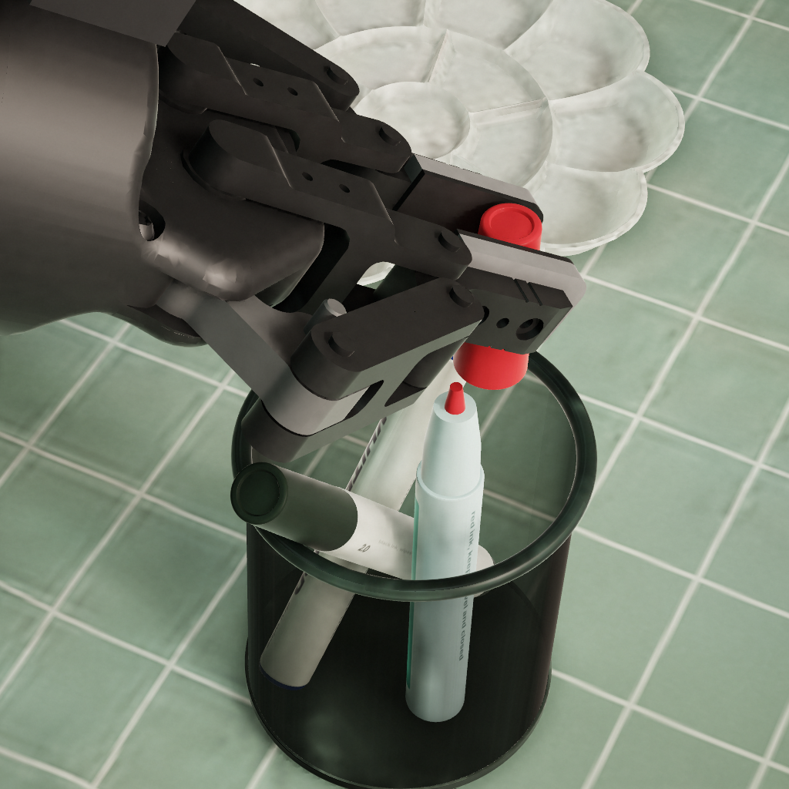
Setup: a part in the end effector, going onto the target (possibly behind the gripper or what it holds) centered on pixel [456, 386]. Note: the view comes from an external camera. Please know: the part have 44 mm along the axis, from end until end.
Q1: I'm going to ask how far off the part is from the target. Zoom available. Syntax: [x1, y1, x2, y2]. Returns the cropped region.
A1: [420, 290, 540, 410]
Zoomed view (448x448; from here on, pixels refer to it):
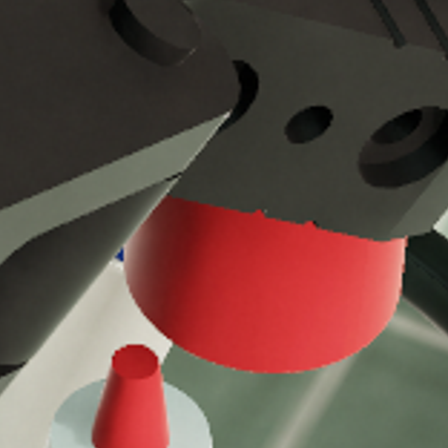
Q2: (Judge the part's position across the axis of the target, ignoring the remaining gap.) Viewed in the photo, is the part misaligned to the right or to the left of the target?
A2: Right
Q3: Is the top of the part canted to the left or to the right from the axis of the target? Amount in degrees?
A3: 3 degrees right
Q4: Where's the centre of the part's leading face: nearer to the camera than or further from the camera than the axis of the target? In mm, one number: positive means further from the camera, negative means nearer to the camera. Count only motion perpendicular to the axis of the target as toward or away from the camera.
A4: 3.7
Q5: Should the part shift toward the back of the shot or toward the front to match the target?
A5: Toward the front
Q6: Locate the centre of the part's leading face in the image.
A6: (261, 271)
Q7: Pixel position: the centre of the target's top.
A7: (135, 362)
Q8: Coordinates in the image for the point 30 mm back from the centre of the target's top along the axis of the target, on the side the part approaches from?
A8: (158, 25)
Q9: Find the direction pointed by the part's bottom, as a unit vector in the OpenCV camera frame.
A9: [-0.07, 0.67, 0.74]
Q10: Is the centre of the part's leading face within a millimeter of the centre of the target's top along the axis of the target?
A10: no
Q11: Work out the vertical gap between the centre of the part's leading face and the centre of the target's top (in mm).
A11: 5.1
